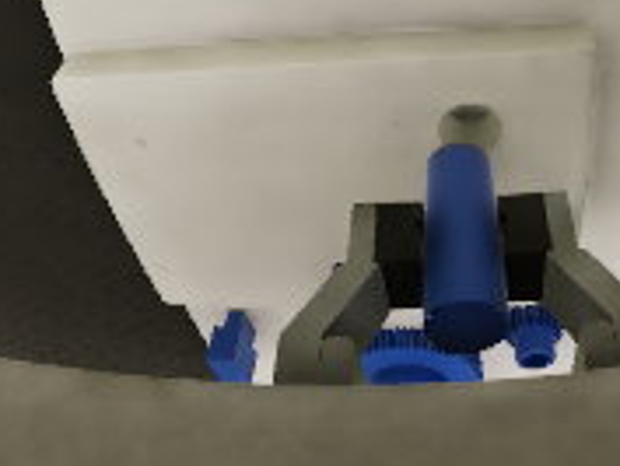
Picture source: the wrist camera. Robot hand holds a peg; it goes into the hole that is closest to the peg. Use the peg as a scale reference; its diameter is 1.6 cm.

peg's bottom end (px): [459, 168]
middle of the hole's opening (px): [470, 129]
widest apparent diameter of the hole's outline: 64 px
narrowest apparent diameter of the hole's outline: 48 px
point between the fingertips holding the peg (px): [460, 211]
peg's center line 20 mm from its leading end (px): [461, 225]
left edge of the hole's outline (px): [438, 130]
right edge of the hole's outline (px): [502, 128]
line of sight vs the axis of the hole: 40 deg
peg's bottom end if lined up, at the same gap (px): [472, 181]
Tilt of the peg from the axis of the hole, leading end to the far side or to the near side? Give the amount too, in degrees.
far side, 6 deg
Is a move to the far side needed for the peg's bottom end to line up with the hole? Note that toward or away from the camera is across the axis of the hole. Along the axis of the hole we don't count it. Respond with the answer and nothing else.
yes
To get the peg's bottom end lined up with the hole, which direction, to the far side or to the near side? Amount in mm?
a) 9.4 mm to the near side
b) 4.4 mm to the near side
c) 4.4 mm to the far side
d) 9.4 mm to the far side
c
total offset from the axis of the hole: 5.4 mm
